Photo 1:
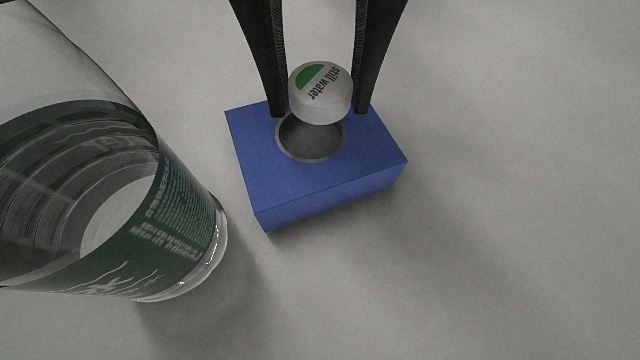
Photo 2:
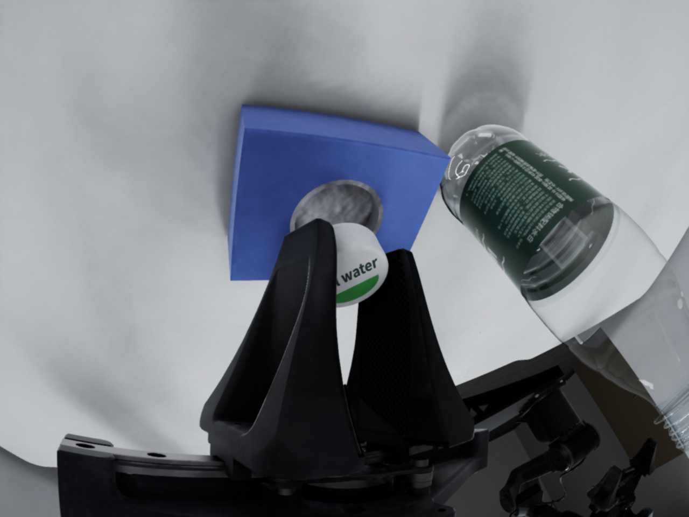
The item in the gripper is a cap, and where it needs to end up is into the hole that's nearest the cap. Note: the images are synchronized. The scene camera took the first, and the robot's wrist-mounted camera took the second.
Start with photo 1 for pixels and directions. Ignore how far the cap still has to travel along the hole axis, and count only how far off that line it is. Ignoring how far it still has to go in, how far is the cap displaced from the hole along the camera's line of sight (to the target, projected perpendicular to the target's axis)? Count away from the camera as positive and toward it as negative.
+3.4 mm
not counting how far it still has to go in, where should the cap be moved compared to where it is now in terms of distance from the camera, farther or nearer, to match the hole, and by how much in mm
nearer, 3.4 mm
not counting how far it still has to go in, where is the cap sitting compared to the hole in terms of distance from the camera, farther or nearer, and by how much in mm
farther, 3.4 mm
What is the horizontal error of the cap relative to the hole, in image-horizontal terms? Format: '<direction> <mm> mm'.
right 4.6 mm
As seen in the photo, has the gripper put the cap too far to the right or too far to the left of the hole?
It has put it too far to the right.
